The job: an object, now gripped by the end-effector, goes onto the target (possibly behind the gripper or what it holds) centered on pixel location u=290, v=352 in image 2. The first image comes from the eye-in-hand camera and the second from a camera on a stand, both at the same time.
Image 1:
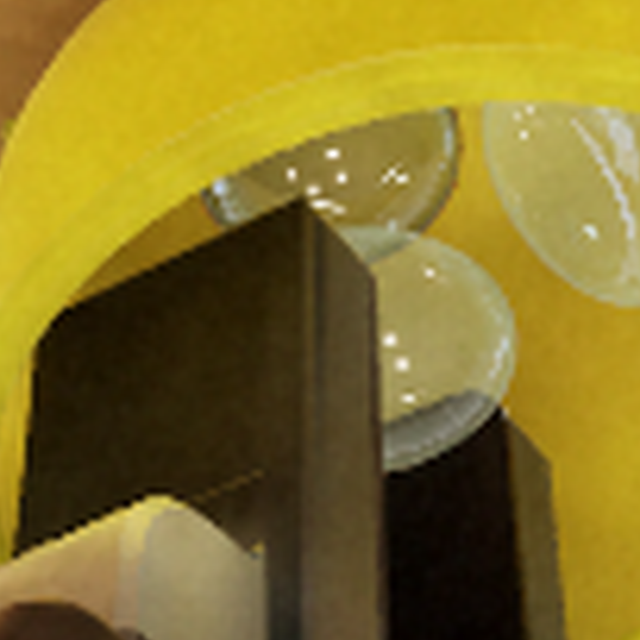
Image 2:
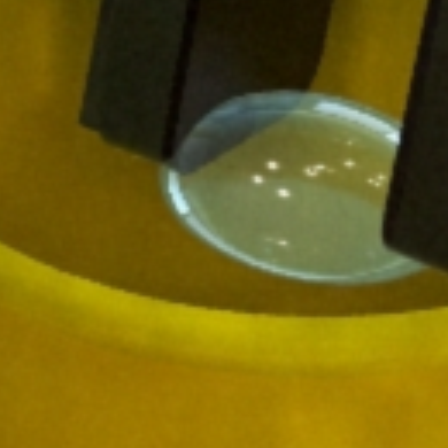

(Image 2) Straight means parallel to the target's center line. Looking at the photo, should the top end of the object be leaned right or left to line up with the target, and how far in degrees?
Left, 7°

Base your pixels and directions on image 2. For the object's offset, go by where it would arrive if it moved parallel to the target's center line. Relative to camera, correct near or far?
Near

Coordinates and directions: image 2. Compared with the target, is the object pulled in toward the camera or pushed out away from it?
Pushed out

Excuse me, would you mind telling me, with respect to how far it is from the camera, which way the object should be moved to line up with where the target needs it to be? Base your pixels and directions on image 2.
Nearer the camera

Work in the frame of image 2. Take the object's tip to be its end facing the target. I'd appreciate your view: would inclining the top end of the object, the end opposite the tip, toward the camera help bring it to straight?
Yes

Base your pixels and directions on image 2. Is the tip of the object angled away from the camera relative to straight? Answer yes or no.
no

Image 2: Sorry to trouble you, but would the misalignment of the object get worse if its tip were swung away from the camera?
No
